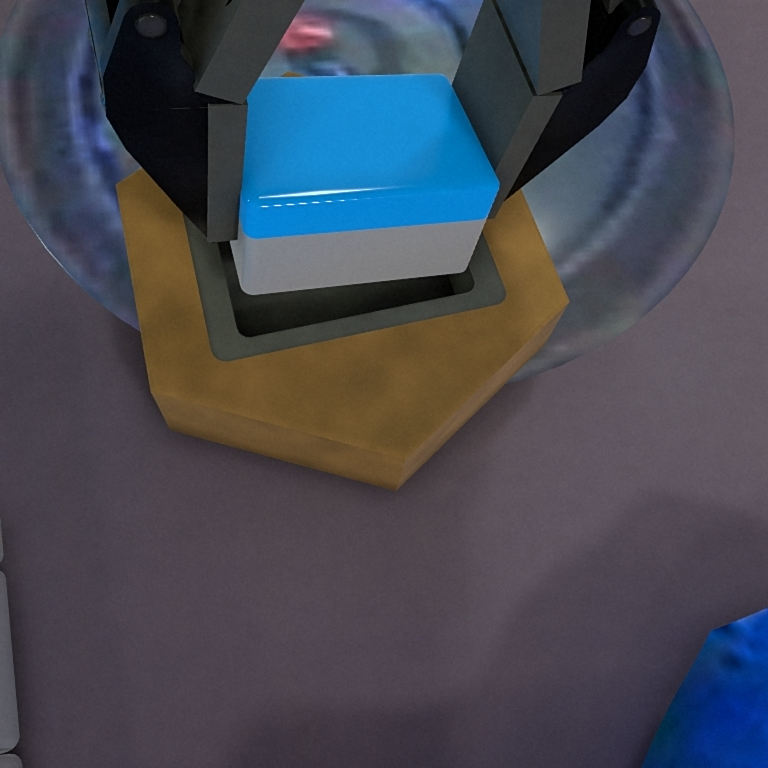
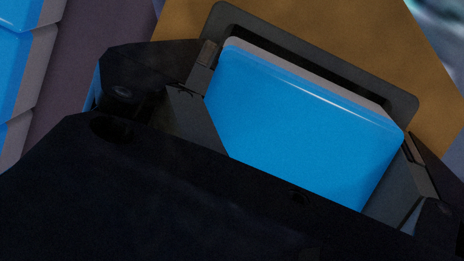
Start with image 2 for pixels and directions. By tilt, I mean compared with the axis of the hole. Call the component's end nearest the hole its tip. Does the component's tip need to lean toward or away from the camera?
It needs to lean toward the camera.
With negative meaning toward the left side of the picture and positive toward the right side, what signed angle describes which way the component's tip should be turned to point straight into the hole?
+9°
